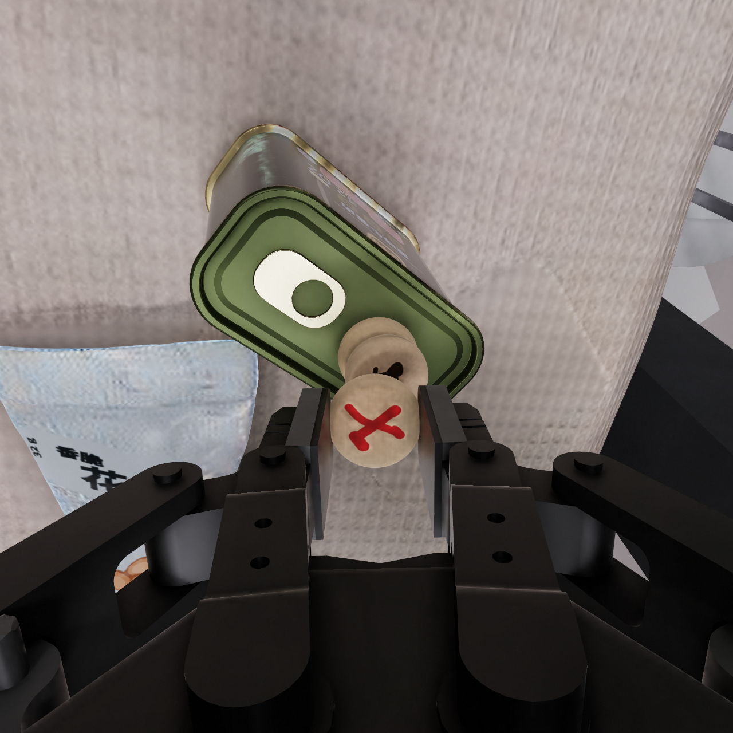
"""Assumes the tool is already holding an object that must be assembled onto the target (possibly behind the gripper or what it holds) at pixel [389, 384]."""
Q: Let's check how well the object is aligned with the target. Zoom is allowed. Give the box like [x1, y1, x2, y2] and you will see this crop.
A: [240, 300, 450, 510]
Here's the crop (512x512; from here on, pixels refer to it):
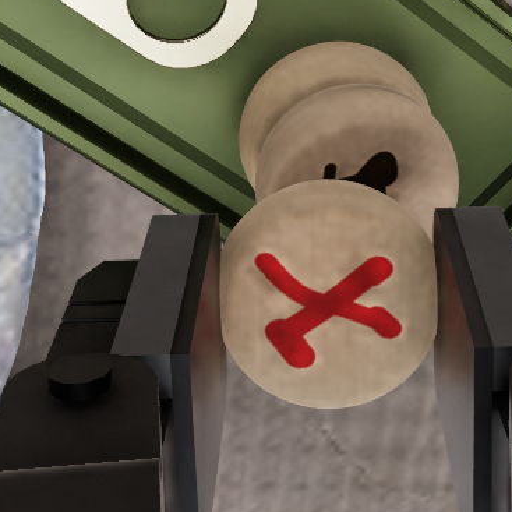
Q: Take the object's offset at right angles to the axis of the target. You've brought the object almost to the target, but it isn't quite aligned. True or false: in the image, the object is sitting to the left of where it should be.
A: True
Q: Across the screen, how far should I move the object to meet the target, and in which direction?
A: 6.7 mm to the right
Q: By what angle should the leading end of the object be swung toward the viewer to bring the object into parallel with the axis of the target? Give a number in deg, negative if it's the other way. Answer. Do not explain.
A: 17
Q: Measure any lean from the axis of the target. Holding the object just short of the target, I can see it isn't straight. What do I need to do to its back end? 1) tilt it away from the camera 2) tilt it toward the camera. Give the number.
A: 1
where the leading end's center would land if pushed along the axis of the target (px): [308, 212]
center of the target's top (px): [365, 206]
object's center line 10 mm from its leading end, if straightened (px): [344, 331]
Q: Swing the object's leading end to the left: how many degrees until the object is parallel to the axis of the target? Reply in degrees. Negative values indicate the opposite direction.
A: 5
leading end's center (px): [327, 276]
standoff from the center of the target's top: 13.0 mm
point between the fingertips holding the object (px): [330, 322]
